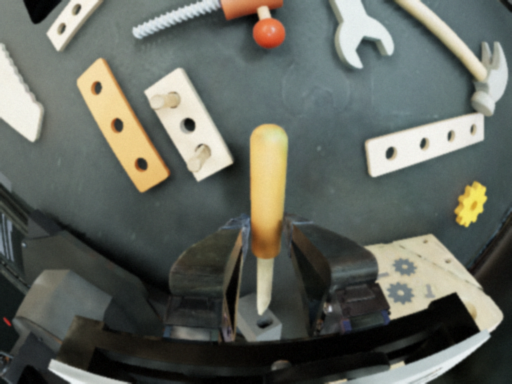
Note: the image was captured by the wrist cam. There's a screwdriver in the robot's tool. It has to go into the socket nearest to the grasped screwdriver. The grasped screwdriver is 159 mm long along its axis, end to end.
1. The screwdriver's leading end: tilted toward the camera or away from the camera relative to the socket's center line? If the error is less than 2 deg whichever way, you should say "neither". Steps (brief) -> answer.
Leading end at (263, 310)
50 mm back along its center line: (264, 274)
If it were straight, that would be at (264, 270)
The difference has a component of 3.6 px toward the camera
At about 0.9 px/mm, that's 3.6 / 0.9 = 4.0 mm
Its rear end leans asin(4.0 / 50) = 5° that way, so its leading end points away from the camera
So: Away
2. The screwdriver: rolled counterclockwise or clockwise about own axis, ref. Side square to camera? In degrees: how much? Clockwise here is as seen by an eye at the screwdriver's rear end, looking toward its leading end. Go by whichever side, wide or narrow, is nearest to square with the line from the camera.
Clockwise, 28 deg
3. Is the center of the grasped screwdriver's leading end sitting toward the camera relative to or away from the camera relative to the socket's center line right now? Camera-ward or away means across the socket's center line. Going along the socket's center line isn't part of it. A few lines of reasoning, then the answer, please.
Leading end at (263, 310), socket at (264, 322)
Gap along the axis ≈ 10.8 mm
Pushed straight in, it lands at (263, 316)
Its miss has a component of 5.3 px away from the camera
Scale that way ≈ 0.85 px/mm
Offset = 5.3 / 0.85 = 6.2 mm
So: Away
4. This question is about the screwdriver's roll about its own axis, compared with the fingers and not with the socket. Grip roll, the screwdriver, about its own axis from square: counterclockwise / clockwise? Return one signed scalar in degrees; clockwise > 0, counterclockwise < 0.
33
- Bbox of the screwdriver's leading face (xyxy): [258, 304, 268, 315]
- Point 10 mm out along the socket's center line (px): (265, 316)
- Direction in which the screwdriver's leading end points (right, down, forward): [0.00, 0.88, 0.48]
